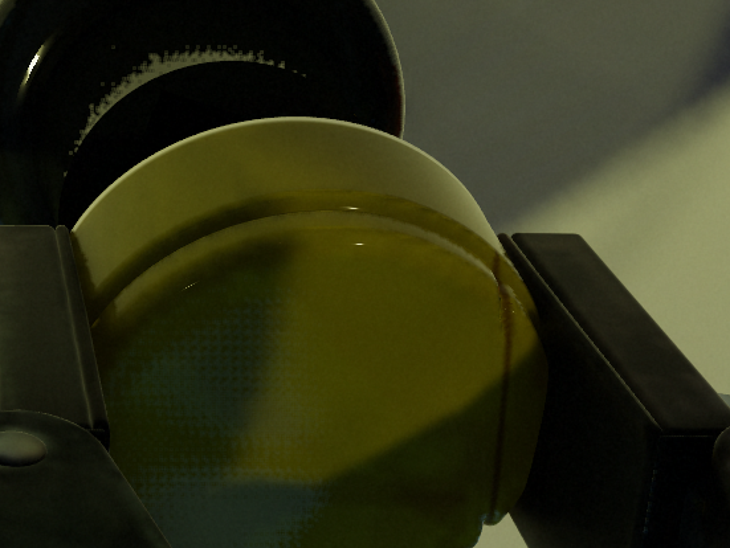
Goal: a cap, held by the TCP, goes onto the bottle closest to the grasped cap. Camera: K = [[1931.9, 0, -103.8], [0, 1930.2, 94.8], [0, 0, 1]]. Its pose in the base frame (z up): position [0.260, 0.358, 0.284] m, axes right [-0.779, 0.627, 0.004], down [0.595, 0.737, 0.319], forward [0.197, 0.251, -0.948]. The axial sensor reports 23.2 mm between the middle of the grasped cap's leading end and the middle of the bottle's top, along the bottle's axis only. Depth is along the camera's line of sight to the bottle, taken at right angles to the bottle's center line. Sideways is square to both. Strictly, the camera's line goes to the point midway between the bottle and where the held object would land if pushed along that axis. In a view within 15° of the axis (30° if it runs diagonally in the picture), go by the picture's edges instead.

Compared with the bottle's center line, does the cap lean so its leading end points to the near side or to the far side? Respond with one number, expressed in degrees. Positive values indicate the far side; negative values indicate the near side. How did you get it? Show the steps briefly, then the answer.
If it were straight, the cap would be seen about 27° from end-on
It's seen about 38° from end-on
Its rear end leans 38 - 27 = 11° to the far side, so its leading end points to the near side
Answer: -11

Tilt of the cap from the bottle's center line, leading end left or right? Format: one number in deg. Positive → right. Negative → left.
+4

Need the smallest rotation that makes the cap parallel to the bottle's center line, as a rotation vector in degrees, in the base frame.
[9, -7, 0]

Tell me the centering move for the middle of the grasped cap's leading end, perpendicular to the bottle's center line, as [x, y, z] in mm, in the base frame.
[0.6, 0.0, 0.0]

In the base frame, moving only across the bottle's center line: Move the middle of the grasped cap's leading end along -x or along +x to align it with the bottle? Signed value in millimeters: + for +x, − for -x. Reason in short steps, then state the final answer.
Move right ≈ -0.5 mm, along [-0.97, 0.24, 0.00]
Move to the far side ≈ 0.2 mm, along [0.24, 0.97, 0.00]
x: -0.5 × -0.97 + 0.2 × 0.24 = 0.5 mm
Answer: +0.5

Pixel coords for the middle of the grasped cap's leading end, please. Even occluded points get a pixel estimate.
(271, 313)

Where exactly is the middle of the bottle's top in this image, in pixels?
(222, 216)

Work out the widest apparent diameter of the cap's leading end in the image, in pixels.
462 px

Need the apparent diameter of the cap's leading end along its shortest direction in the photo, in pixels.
364 px

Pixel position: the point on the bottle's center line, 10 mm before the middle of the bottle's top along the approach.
(239, 256)

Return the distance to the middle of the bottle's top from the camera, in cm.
19.3 cm

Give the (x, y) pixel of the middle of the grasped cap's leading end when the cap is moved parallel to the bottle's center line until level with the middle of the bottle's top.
(226, 212)

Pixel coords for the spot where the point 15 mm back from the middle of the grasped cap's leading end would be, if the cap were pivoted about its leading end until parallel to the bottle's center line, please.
(306, 393)

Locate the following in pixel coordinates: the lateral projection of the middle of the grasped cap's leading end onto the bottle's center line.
(266, 317)
